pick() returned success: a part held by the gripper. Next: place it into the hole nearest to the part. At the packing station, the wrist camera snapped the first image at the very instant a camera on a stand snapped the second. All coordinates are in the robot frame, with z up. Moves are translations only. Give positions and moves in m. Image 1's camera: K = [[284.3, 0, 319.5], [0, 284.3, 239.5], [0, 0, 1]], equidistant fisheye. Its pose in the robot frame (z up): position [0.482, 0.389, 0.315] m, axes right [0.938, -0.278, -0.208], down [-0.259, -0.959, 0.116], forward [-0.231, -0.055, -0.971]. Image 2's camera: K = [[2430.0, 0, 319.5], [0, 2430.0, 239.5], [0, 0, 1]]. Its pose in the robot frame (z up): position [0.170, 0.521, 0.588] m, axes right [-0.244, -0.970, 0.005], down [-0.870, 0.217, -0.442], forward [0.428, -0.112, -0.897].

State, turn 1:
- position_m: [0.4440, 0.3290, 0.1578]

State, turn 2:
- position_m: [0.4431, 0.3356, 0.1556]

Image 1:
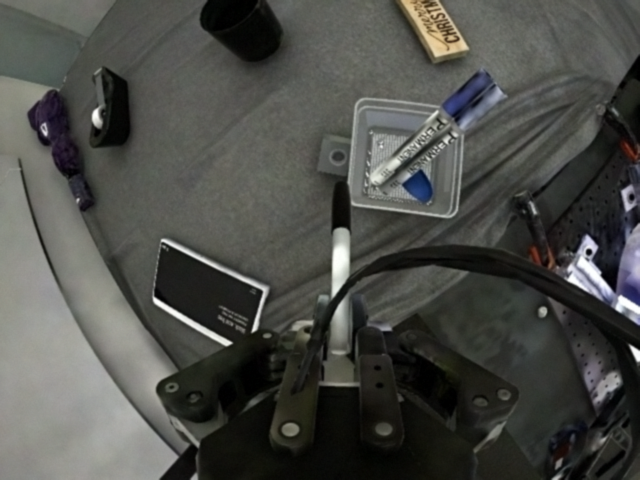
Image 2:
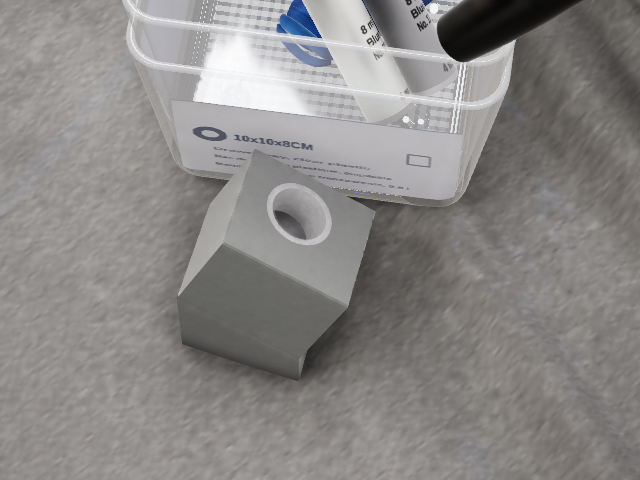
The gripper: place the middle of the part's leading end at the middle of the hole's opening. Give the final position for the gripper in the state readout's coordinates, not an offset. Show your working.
Now at [0.4431, 0.3356, 0.1556]
Move by [-0.0021, 0.0389, -0.0706]
x: 0.4431 - 0.0021 = 0.4410
y: 0.3356 + 0.0389 = 0.3745
z: 0.1556 - 0.0706 = 0.0850
So: [0.4410, 0.3745, 0.0850]
